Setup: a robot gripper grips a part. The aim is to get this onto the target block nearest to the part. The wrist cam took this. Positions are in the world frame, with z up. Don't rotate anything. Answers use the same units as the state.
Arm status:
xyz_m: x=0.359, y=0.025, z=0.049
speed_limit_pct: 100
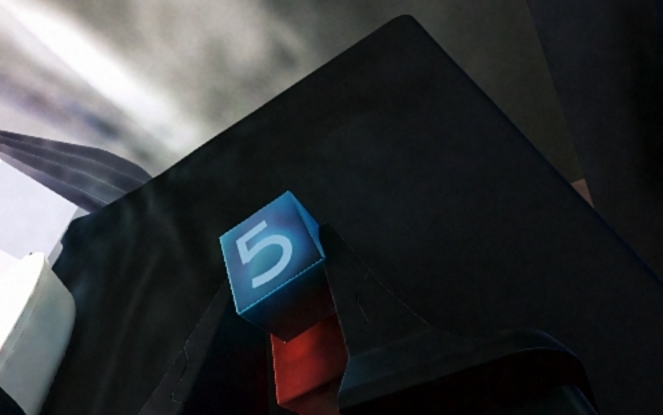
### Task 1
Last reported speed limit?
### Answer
100%
